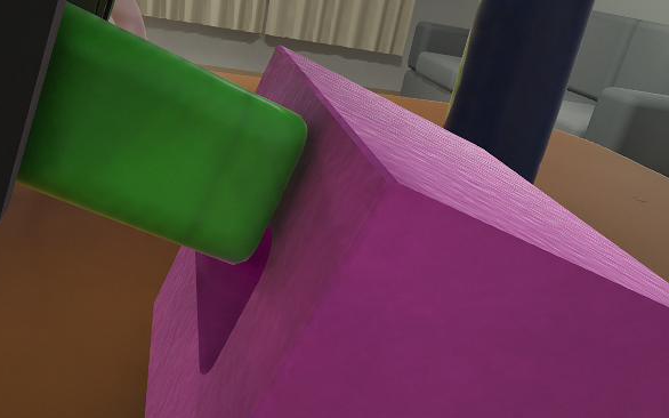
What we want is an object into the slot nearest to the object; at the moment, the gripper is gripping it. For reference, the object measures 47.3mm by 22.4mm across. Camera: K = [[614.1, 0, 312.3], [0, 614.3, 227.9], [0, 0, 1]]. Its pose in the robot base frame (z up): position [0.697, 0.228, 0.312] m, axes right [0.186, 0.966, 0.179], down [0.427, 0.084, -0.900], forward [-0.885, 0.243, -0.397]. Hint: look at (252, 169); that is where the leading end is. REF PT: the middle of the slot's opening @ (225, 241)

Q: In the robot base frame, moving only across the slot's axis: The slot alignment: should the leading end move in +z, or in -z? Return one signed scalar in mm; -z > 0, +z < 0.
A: 12.2
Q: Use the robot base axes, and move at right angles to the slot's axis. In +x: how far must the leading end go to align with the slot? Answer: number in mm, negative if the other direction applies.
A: 2.4
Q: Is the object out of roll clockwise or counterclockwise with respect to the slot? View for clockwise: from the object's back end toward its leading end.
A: counterclockwise
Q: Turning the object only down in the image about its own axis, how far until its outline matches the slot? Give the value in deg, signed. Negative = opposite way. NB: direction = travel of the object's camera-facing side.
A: 10
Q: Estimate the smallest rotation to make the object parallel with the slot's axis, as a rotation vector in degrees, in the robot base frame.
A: [0, 0, 1]
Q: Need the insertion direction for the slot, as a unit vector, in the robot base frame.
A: [0.00, 0.95, -0.30]
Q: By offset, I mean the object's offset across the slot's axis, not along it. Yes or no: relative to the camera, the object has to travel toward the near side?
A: No
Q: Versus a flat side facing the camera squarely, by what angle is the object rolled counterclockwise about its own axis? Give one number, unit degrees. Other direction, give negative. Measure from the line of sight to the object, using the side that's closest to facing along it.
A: -6
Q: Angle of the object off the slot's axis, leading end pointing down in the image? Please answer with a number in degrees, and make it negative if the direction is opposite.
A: 1
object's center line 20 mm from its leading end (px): (136, 117)
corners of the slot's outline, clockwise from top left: (243, 135), (276, 248), (200, 390), (194, 236)
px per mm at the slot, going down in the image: 5.9
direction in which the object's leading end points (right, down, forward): [0.87, 0.36, 0.34]
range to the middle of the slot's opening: 10.5 cm
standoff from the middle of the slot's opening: 0.7 mm
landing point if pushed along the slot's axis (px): (256, 170)
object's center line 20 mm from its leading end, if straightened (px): (135, 119)
